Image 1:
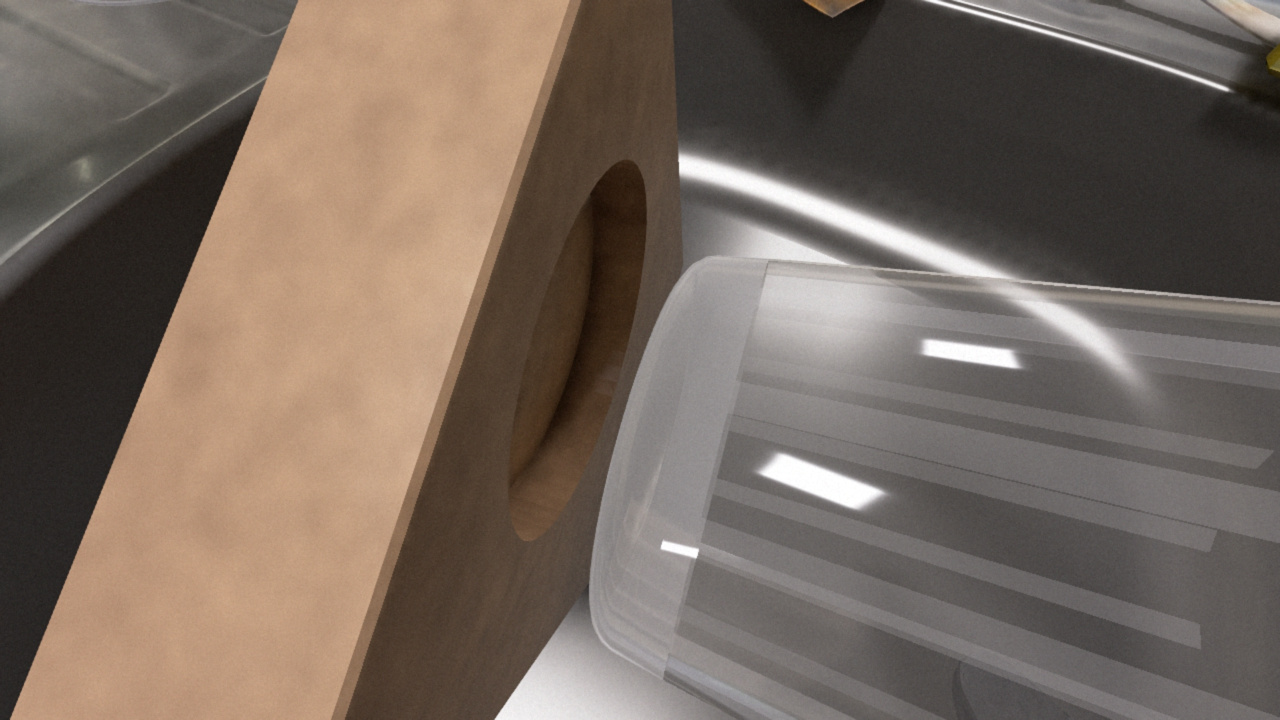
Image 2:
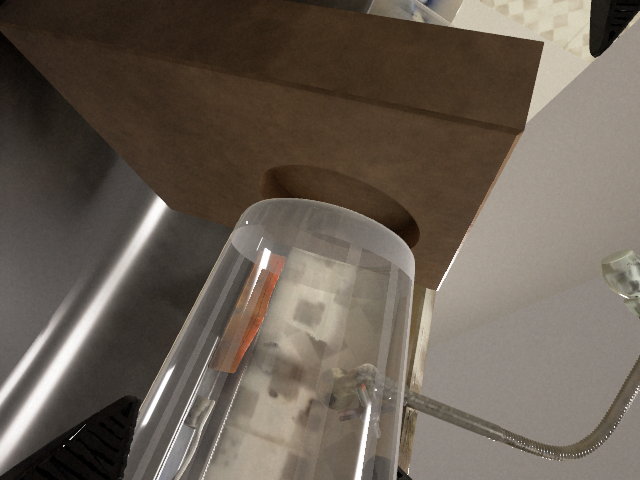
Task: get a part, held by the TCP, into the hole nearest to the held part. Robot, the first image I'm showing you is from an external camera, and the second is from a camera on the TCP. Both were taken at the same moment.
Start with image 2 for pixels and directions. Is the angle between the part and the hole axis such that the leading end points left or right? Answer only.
left
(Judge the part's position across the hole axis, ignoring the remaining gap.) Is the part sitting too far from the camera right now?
No
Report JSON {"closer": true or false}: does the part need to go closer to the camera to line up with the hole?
{"closer": false}
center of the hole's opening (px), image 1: [594, 353]
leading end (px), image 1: [651, 438]
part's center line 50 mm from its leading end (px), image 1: [973, 528]
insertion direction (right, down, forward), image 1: [-0.96, -0.26, 0.13]
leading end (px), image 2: [328, 237]
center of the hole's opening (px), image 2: [336, 215]
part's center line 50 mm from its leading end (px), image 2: [287, 378]
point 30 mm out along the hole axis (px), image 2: [310, 284]
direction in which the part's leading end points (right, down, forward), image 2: [0.27, -0.90, 0.34]
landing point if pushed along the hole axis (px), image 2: [341, 203]
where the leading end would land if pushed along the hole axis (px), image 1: [571, 414]
